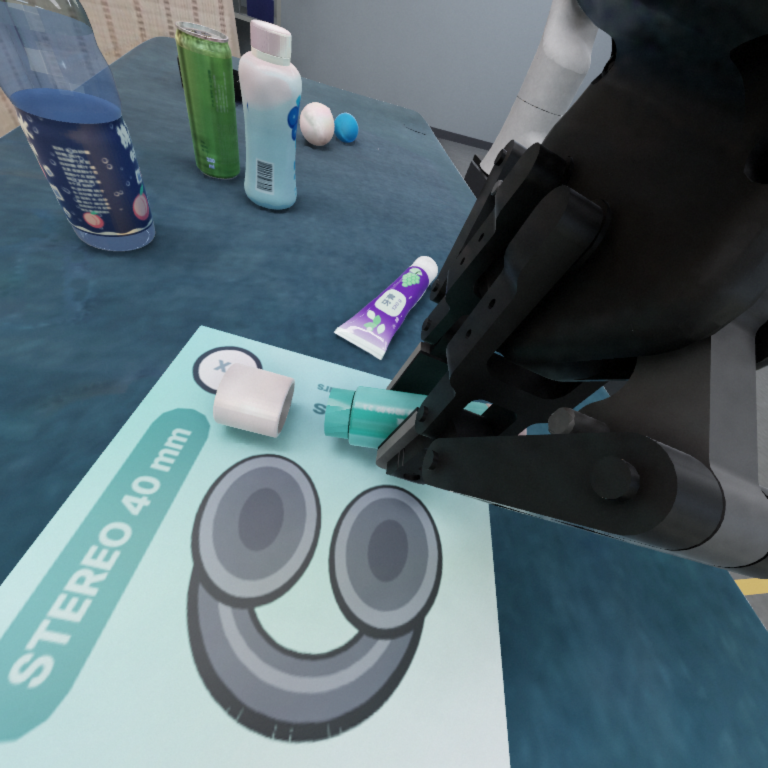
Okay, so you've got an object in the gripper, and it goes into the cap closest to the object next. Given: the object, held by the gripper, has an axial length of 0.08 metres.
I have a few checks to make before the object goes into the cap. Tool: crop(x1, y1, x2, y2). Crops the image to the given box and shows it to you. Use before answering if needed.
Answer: crop(220, 300, 430, 510)
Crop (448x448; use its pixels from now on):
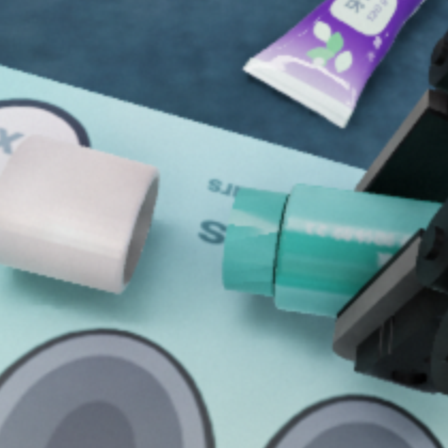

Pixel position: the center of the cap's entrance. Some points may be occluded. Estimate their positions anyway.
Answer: (141, 230)

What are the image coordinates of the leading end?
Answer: (234, 238)

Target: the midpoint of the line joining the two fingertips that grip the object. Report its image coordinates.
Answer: (400, 268)

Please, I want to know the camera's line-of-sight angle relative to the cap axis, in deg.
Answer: 83°

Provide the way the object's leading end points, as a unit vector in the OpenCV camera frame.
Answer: [-0.99, -0.14, 0.02]

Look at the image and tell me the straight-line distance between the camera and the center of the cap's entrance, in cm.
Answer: 14.5 cm

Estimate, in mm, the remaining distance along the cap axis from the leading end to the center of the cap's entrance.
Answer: 18.0 mm

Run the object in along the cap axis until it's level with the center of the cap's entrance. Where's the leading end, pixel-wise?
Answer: (146, 214)

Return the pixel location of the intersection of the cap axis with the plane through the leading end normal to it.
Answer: (230, 253)

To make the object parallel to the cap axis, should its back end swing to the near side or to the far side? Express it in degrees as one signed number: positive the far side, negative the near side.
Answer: +10

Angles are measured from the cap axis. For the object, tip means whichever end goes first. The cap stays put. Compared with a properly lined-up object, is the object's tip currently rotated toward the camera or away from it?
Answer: The tip is rotated 10° away from the camera.

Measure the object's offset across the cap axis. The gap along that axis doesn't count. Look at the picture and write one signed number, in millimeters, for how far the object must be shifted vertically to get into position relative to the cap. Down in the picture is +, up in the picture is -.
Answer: +3.3 mm

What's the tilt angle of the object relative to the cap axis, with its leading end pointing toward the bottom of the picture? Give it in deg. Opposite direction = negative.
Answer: +7
